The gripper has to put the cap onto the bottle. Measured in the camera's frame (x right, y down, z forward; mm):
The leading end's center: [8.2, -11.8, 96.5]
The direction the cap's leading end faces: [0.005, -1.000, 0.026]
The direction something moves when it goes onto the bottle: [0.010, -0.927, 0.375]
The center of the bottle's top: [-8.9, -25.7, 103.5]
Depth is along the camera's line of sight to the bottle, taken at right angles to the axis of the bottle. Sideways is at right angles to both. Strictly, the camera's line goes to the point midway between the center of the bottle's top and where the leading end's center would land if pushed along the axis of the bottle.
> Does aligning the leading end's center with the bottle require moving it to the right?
no
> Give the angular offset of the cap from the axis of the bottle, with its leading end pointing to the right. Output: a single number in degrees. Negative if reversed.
0
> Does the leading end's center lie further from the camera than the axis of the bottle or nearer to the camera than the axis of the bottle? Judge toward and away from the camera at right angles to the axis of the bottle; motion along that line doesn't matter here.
nearer
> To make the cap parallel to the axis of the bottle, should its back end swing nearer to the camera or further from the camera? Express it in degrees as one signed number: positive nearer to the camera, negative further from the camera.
21
